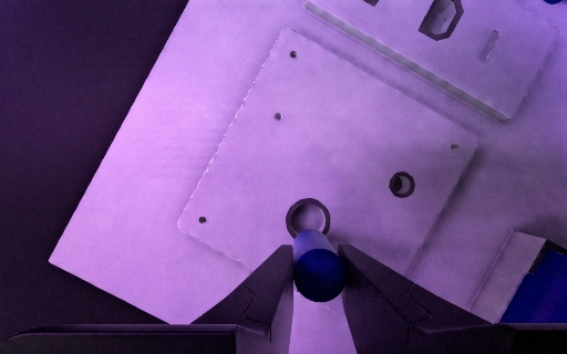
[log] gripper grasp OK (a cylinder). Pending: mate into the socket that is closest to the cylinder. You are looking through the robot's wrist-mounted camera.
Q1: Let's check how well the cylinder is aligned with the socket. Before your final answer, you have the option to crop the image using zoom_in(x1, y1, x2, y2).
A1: zoom_in(240, 180, 380, 320)
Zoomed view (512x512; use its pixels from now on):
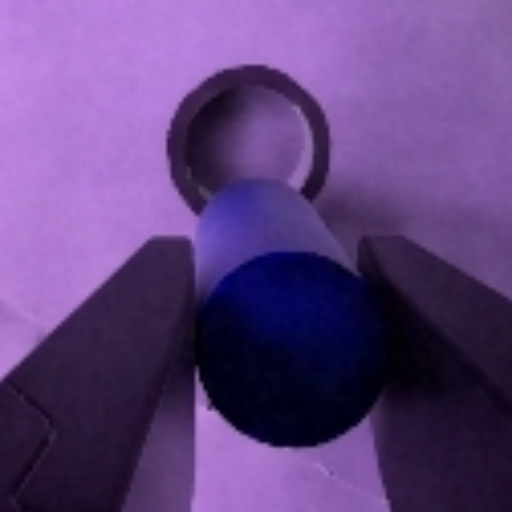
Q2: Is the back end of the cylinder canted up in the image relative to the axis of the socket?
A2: Yes
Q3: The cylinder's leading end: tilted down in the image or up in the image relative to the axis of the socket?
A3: Down
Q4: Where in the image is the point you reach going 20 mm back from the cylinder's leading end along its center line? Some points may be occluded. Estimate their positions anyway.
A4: (268, 273)
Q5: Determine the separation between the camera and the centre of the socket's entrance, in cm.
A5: 15.1 cm
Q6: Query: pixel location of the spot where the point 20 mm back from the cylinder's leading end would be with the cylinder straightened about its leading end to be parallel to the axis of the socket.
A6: (282, 289)
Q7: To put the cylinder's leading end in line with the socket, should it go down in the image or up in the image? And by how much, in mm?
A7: 10 mm up
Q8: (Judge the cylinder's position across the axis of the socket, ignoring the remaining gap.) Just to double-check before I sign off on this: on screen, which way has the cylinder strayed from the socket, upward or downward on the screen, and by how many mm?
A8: Downward, 10 mm
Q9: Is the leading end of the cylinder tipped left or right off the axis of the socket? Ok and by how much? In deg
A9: 4.2 degrees right
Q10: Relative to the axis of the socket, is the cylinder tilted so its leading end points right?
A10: Yes
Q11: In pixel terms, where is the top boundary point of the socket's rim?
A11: (249, 85)
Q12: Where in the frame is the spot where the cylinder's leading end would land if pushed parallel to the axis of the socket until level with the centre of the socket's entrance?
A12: (249, 222)
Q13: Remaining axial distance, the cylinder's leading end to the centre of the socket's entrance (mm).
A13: Can't tell exactly when looking along the axis: roughly 0 to 12 mm. A side view would help.
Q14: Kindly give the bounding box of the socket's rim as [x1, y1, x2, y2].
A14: [184, 85, 313, 214]
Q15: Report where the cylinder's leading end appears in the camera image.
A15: (258, 241)
